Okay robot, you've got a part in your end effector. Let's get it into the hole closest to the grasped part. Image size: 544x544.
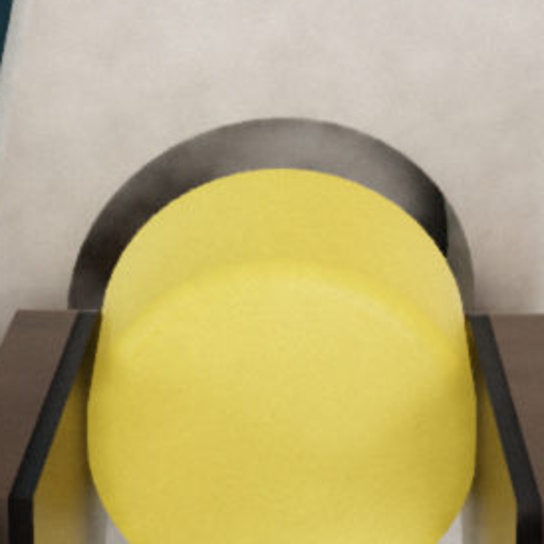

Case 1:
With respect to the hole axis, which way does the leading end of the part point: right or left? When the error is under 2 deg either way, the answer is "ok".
right

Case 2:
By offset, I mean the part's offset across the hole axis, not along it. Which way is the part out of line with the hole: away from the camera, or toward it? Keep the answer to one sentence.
It is out of line away from the camera.

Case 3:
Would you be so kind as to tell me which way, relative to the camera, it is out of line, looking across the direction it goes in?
Away from the camera

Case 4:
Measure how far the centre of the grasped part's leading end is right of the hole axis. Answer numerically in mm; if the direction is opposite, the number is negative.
0.2
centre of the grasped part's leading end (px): (282, 334)
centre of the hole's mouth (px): (273, 308)
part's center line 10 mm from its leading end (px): (281, 396)
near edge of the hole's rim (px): (223, 125)
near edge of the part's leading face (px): (238, 171)
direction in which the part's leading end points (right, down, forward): [0.02, -0.29, 0.96]
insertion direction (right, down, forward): [-0.12, -0.28, 0.95]
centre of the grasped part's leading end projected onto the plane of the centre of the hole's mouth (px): (276, 314)
